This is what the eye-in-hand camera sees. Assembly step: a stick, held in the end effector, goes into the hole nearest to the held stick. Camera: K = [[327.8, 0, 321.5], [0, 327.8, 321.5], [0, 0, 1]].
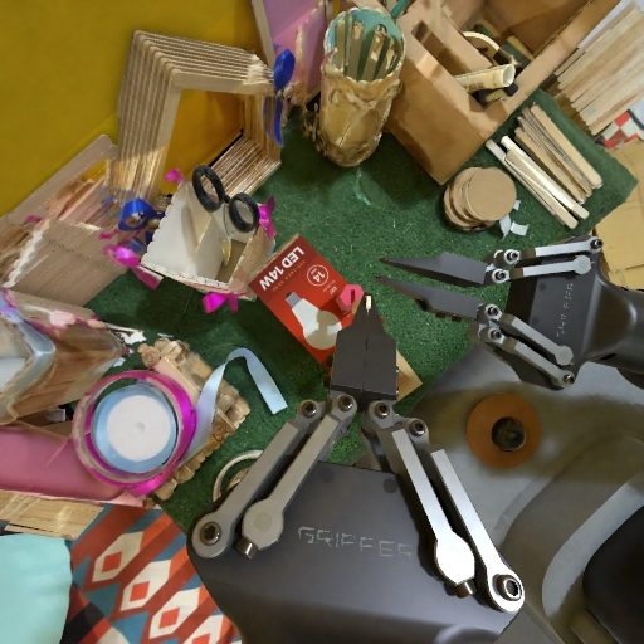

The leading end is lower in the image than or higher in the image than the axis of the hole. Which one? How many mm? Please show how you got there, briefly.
Leading end at [353, 307], hole at [352, 296]
Gap along the axis ≈ 1.8 mm
Pushed straight in, it lands at [353, 307]
Its miss has a component of 11.6 px toward the bottom of the picture
Scale that way ≈ 1.18 px/mm
Offset = 11.6 / 1.18 = 9.8 mm
So: 9.8 mm lower

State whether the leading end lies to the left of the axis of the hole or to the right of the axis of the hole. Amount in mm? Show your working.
Leading end at [353, 307], hole at [352, 296]
Gap along the axis ≈ 1.8 mm
Pushed straight in, it lands at [353, 307]
Its miss has a component of 0.2 px right
Scale that way ≈ 1.17 px/mm
Offset = 0.2 / 1.17 = 0.2 mm
So: 0.2 mm right

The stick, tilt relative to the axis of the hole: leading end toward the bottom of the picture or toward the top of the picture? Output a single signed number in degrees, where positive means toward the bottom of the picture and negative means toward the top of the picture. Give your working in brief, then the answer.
Leading end at [353, 307]
50 mm back along its center line: [357, 307]
If it were straight, that would be at [364, 303]
The difference has a component of 3.5 px toward the bottom of the picture
At about 1.45 px/mm, that's 3.5 / 1.45 = 2.4 mm
Its rear end leans asin(2.4 / 50) = 3° that way, so its leading end points toward the top of the picture
So: -3

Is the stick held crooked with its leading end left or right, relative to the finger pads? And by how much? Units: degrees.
1 degree right

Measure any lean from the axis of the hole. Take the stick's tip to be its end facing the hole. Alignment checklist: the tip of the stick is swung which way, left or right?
right

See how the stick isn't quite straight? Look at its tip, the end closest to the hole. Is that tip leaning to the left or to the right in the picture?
Right

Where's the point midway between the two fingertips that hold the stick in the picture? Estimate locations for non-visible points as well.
[367, 290]

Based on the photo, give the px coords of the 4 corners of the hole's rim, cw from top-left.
[350, 289], [354, 289], [355, 303], [350, 303]

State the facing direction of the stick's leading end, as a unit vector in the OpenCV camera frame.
[0.04, -0.04, 1.00]
